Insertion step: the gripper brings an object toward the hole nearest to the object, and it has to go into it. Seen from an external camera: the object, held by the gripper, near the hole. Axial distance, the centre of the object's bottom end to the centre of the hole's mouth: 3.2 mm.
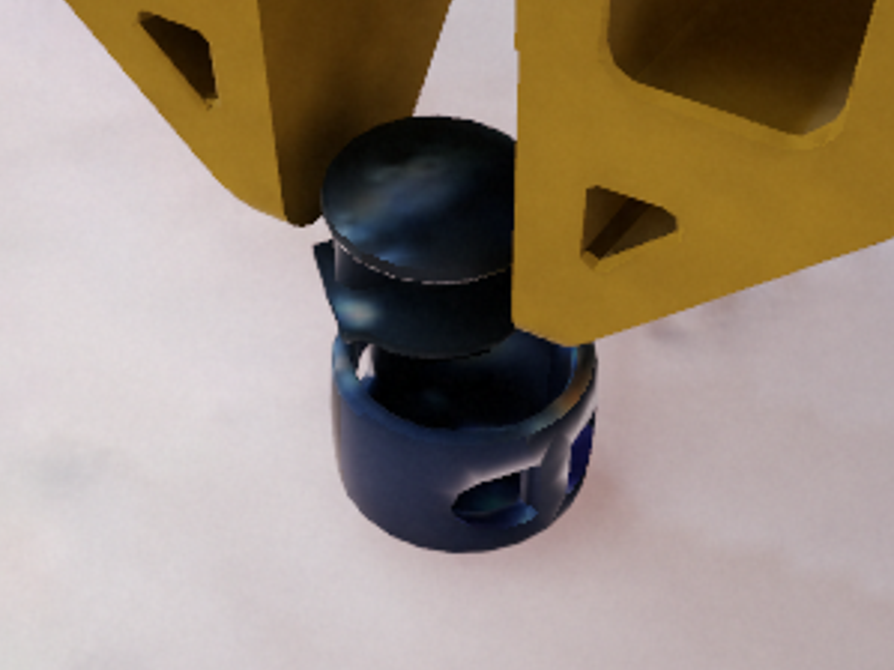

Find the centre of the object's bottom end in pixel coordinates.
(432, 279)
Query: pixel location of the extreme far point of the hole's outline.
(464, 274)
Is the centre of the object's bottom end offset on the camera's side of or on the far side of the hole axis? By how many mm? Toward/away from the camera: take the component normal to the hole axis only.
Far side, 2.6 mm
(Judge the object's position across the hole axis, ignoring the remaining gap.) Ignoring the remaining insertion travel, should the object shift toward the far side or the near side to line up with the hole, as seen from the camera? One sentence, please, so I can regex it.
It should shift toward the near side.
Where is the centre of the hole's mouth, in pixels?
(464, 347)
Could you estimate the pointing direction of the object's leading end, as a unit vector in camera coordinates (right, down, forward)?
[-0.07, 0.72, 0.69]
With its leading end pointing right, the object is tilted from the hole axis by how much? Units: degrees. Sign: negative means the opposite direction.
-2
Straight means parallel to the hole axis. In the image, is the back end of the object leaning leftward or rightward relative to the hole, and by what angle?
Rightward, 2°
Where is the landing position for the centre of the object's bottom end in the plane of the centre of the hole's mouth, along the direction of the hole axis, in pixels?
(432, 318)
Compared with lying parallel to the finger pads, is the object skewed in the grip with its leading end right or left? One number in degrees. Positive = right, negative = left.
0
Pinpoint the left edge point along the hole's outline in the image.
(353, 346)
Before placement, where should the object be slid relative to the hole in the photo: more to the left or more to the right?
It should be slid more to the right.
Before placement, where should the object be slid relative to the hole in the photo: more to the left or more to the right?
It should be slid more to the right.
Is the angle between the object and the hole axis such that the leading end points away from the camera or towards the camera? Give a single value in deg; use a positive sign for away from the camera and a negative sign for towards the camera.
+4
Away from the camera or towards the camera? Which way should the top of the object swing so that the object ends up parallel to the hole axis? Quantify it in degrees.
Away, 4°
